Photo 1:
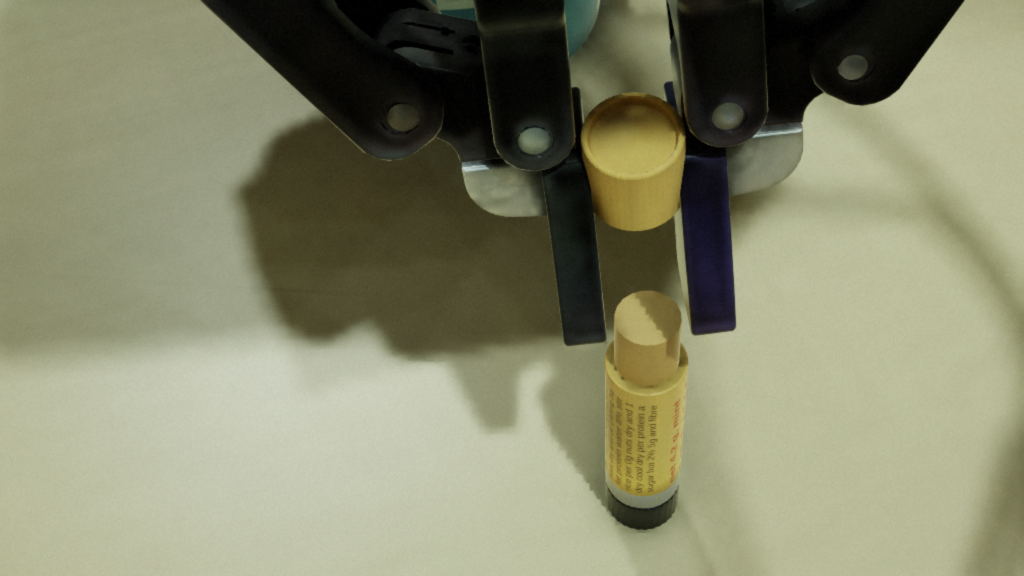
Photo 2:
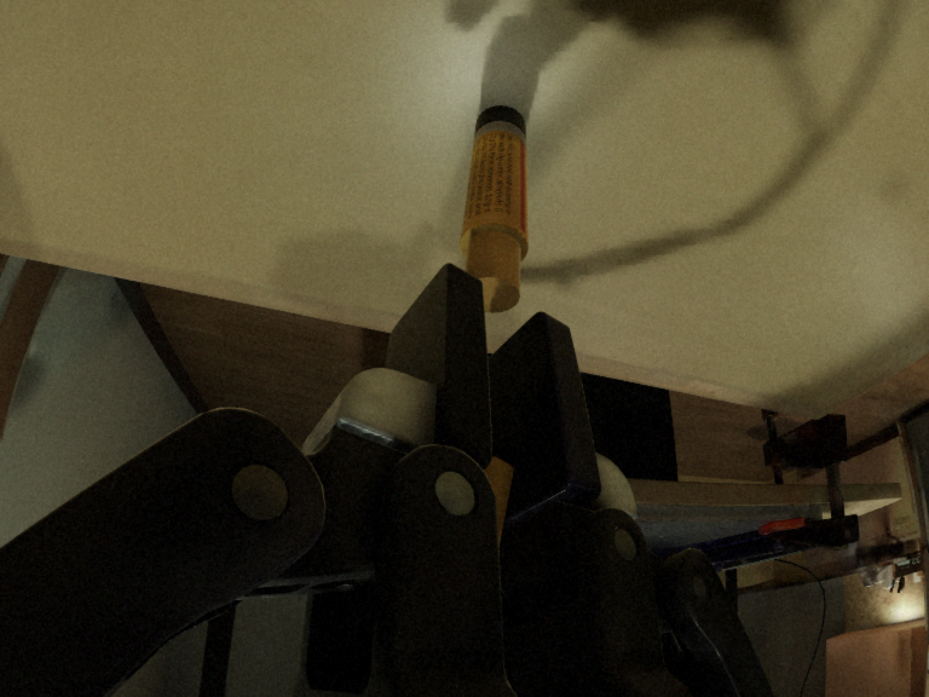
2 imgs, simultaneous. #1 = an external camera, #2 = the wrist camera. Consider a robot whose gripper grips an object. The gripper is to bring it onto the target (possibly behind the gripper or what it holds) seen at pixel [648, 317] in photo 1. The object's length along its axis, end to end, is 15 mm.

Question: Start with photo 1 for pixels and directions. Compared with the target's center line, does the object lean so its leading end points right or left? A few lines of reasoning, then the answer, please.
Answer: Leading end at [635, 189]
10 mm back along its center line: [633, 154]
If it were straight, that would be at [636, 146]
The difference has a component of 2.8 px left
At about 6.72 px/mm, that's 2.8 / 6.72 = 0.4 mm
Its back end leans asin(0.4 / 10) = 2° that way, so its leading end points right
=> right

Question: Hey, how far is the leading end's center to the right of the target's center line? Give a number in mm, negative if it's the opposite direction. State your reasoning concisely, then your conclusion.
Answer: Leading end at [635, 189], target at [648, 317]
Gap along the axis ≈ 34.4 mm
Pushed straight on, it lands at [632, 317]
Its miss has a component of 15.1 px left
Scale that way ≈ 5.82 px/mm
Offset = 15.1 / 5.82 = 2.6 mm
=> -2.6

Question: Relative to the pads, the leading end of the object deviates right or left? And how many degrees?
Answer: 0°

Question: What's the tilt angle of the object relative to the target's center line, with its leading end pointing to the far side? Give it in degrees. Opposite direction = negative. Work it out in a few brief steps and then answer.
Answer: Leading end at [635, 189]
10 mm back along its center line: [633, 154]
If it were straight, that would be at [636, 146]
The difference has a component of 6.9 px to the near side
At about 5.06 px/mm, that's 6.9 / 5.06 = 1.4 mm
Its back end leans asin(1.4 / 10) = 8° that way, so its leading end points to the far side
=> 8
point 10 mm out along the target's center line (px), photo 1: [649, 283]
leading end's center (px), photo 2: [467, 459]
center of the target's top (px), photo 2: [490, 295]
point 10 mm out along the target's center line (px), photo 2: [488, 338]
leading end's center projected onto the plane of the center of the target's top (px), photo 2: [481, 290]
